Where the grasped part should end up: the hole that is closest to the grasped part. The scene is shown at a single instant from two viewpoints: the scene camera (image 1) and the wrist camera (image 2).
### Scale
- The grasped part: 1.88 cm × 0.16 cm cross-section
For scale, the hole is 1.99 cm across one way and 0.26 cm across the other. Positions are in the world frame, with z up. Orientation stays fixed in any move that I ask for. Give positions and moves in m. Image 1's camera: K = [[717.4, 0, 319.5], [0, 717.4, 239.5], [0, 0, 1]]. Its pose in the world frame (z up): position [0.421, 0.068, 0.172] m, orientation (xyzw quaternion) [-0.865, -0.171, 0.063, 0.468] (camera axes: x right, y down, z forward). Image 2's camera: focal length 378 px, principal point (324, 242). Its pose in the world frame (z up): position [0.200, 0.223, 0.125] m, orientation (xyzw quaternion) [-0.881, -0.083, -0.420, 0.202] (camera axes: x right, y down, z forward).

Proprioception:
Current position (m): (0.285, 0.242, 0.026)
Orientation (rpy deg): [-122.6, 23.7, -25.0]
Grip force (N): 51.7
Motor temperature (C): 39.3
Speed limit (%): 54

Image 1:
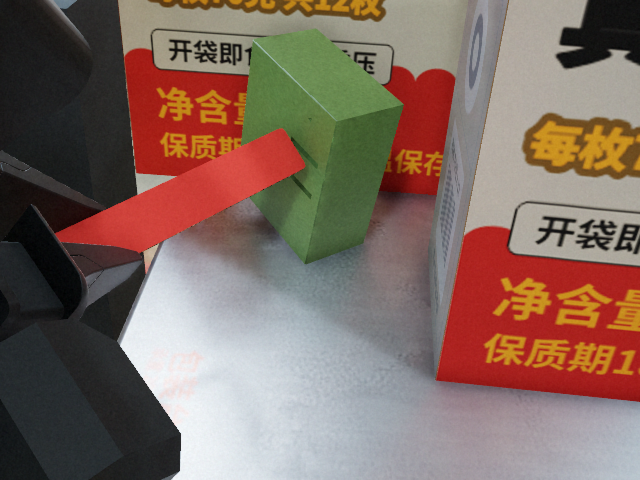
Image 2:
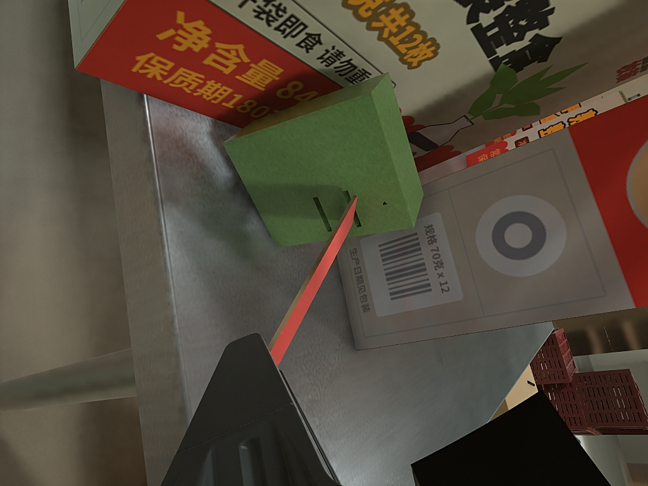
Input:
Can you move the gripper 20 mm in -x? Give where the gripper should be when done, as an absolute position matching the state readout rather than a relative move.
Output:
(0.265, 0.242, 0.026)
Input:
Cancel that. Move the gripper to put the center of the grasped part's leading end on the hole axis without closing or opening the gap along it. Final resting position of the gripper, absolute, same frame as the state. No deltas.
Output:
(0.286, 0.241, 0.023)
